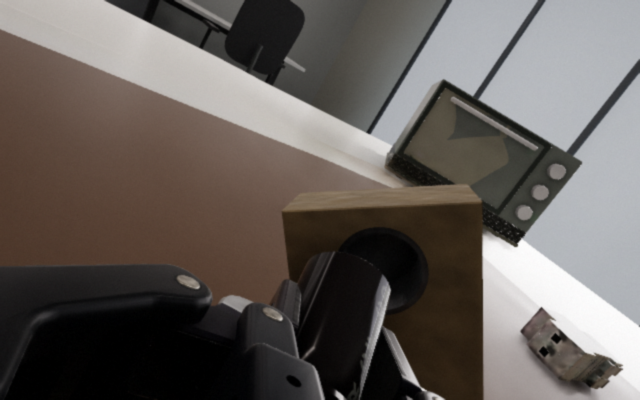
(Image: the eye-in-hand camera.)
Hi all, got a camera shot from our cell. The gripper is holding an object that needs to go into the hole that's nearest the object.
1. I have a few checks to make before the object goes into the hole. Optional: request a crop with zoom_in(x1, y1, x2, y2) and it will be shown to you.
zoom_in(280, 180, 500, 400)
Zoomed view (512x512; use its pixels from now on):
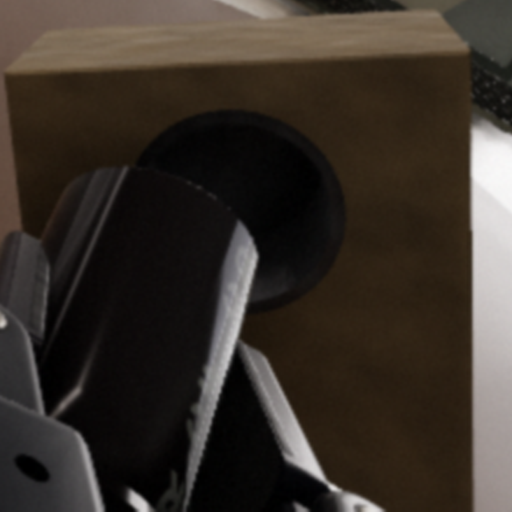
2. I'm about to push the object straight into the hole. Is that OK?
No. Tilt the object's rear end 7° right and 28° closer to the camera, pivoting on its leading end. Shift the object 10.7 mm right and 1.1 mm farther from the camera. Then slide it straight in.
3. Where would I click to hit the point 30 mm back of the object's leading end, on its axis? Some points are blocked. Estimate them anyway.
(86, 420)
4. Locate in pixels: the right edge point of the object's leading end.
(257, 266)
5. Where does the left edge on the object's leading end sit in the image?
(61, 203)
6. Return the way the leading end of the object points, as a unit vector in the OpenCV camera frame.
[0.34, -0.63, 0.70]
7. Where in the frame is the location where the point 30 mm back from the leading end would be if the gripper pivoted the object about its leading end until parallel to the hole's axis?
(126, 342)
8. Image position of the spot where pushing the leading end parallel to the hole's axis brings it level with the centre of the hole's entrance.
(168, 195)
